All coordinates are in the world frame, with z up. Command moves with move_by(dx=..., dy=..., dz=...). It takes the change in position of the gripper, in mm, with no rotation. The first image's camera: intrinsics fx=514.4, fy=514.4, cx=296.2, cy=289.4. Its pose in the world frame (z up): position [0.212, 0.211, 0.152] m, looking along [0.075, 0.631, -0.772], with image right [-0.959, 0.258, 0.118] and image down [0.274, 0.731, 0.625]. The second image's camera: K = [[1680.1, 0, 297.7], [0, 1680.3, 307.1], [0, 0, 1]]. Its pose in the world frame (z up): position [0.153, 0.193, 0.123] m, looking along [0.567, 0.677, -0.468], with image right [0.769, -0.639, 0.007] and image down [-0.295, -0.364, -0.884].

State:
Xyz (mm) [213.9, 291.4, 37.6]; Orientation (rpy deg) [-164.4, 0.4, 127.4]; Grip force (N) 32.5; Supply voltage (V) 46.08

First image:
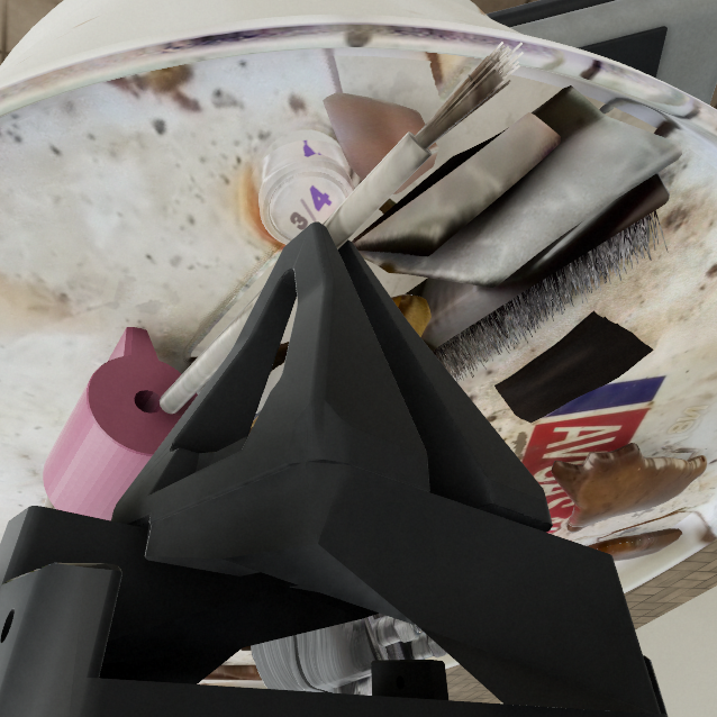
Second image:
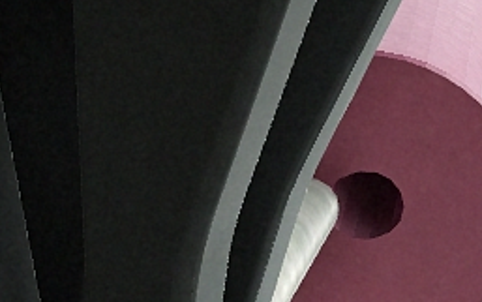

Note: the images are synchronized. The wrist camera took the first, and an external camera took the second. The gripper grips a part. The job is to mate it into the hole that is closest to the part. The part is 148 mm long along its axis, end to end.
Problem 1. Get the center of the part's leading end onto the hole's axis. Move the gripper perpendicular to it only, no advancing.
move_by(dx=4.5, dy=-4.9, dz=-0.2)
